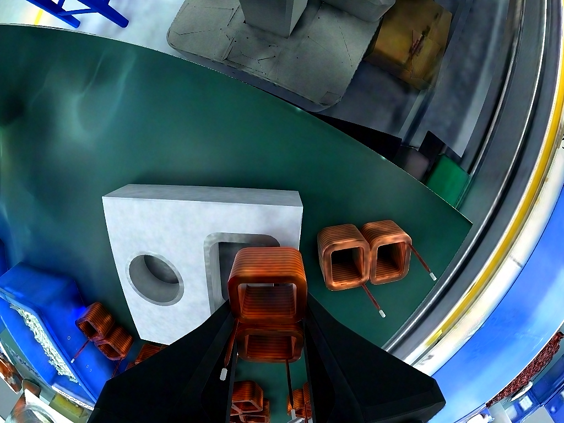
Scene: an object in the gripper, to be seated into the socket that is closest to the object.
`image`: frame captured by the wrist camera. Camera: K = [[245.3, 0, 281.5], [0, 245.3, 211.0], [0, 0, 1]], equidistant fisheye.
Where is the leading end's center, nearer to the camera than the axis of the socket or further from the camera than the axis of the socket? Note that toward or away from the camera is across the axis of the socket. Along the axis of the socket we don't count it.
Nearer
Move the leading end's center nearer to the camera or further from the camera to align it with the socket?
Further
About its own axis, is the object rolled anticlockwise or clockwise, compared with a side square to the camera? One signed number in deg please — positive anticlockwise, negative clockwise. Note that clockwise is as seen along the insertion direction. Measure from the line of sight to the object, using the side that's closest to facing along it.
2.6
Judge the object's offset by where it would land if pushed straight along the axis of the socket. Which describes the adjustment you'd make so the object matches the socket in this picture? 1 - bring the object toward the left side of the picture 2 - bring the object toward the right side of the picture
1
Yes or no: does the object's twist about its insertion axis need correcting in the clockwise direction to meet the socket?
Yes
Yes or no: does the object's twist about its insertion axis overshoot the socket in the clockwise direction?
No
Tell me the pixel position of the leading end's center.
(270, 294)
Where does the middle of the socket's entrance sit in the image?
(242, 290)
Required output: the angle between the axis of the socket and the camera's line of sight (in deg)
38.5
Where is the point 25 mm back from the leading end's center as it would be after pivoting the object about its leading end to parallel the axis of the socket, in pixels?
(268, 331)
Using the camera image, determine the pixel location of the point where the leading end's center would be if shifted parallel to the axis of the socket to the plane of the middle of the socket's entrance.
(270, 287)
